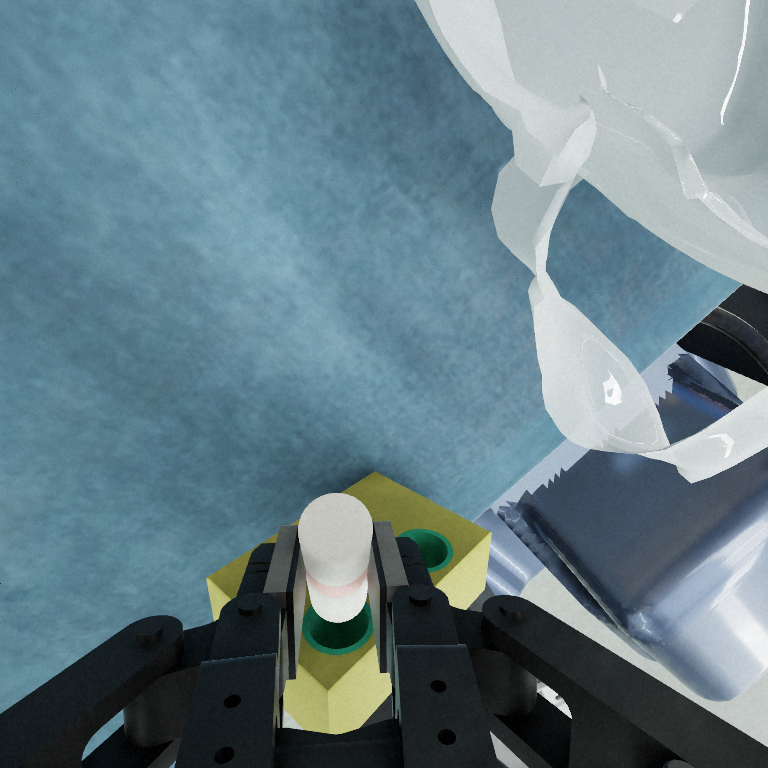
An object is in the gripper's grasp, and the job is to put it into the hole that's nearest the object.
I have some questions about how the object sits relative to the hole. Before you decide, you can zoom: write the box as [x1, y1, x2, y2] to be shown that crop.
[180, 420, 500, 740]
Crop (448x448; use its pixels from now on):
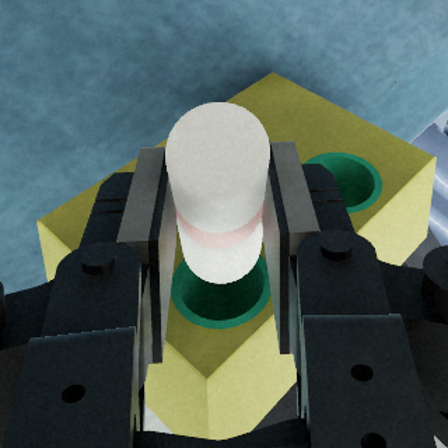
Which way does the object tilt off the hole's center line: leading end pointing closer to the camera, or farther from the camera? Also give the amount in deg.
27 deg farther
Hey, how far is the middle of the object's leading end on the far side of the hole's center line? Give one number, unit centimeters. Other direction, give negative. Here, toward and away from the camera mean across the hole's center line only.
0.02
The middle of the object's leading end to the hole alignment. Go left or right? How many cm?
0.04 cm left
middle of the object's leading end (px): (222, 242)
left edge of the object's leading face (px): (182, 245)
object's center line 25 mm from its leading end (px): (220, 209)
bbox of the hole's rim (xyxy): [179, 249, 263, 320]
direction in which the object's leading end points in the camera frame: [-0.06, 0.62, 0.79]
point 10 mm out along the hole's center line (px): (221, 255)
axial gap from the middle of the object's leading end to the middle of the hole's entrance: 1.42 cm
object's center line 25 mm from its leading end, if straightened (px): (219, 165)
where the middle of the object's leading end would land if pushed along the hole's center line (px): (223, 282)
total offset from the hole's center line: 0.05 cm
